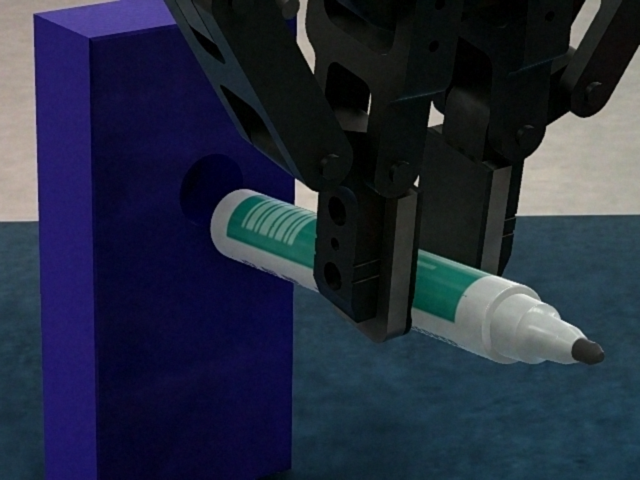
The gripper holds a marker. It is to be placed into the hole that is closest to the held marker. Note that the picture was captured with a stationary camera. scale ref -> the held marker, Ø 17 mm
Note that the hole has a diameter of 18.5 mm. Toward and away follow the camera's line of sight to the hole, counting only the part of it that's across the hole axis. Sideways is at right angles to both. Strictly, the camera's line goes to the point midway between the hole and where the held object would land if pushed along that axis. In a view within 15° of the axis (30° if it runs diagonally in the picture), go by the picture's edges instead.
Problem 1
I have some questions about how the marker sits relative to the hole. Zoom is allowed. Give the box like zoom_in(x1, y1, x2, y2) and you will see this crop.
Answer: zoom_in(120, 120, 310, 310)
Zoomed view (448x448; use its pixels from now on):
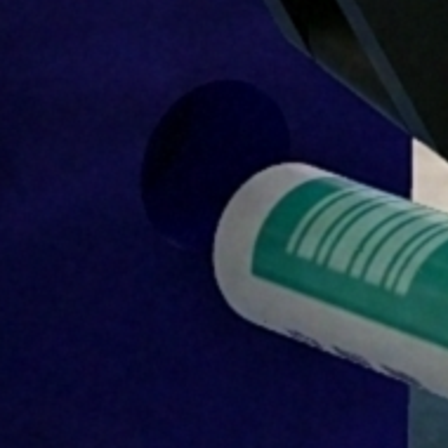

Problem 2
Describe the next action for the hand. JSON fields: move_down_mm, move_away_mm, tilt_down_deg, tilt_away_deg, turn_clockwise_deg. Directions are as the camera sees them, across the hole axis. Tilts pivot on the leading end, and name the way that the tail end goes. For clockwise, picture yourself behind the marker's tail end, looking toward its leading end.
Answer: {"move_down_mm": -4.2, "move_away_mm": -2.7, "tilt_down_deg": 4, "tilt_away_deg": 3, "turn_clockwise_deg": 0}
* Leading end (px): (281, 244)
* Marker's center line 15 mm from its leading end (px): (363, 274)
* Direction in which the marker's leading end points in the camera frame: [-0.57, -0.21, 0.80]
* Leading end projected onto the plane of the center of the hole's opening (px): (216, 211)
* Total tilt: 5.0°
